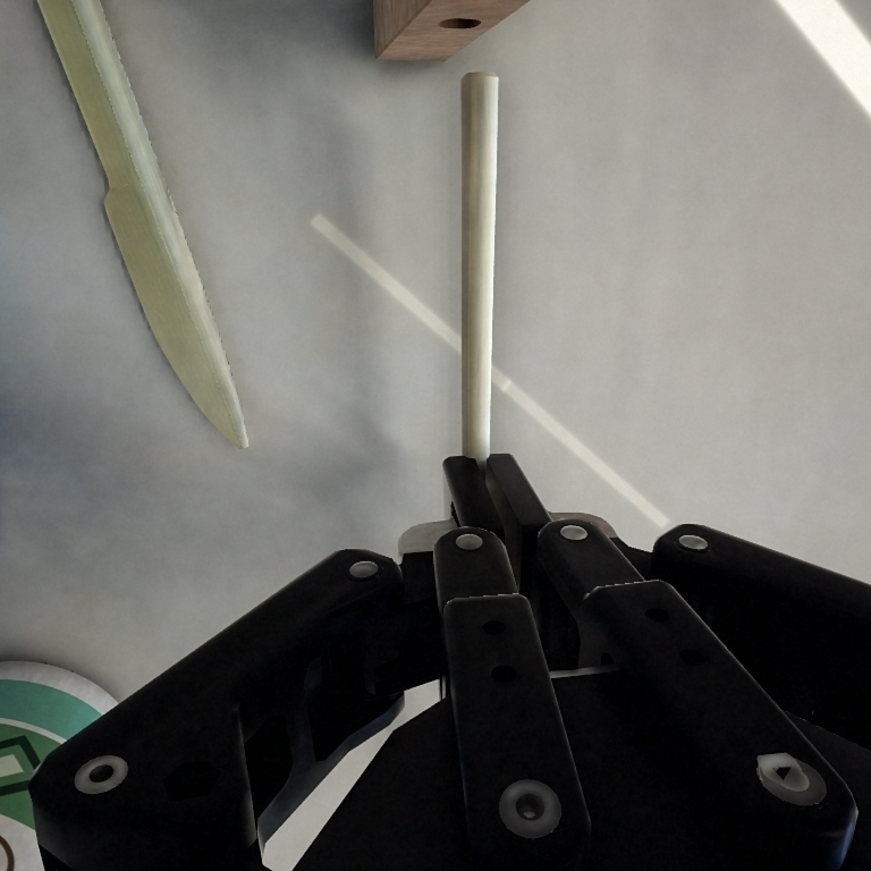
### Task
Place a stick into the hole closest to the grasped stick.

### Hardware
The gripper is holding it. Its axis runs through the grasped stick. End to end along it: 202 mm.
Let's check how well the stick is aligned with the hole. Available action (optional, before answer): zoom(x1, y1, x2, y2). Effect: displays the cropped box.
zoom(400, 0, 620, 220)
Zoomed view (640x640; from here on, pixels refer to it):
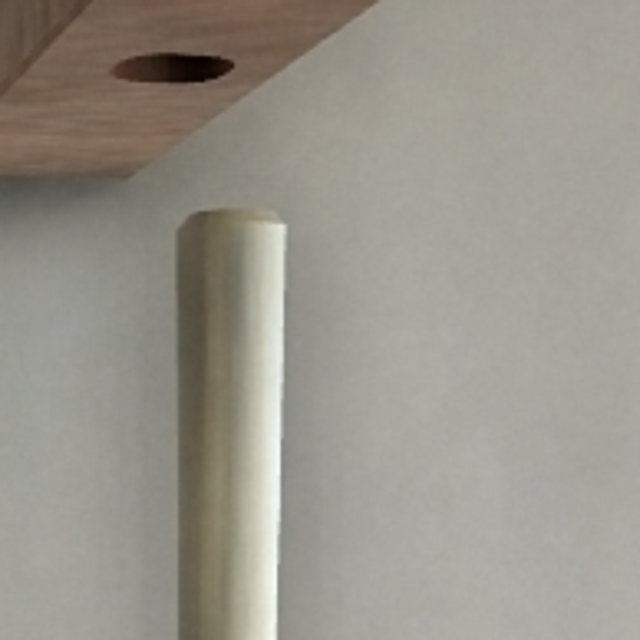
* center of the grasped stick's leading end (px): (230, 213)
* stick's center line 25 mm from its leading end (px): (229, 621)
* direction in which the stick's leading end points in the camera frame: [-0.02, -0.94, -0.35]
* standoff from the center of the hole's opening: 8 mm
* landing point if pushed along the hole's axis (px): (230, 81)
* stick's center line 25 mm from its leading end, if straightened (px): (229, 622)

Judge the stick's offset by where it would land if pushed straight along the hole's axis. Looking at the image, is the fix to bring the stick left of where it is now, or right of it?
The fix is to bring it left.

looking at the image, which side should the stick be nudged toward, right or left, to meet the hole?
left

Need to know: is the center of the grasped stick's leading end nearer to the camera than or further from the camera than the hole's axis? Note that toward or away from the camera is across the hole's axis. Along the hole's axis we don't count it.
further

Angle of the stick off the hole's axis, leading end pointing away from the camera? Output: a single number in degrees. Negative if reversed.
-4

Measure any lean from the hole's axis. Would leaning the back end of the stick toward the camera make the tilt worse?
No
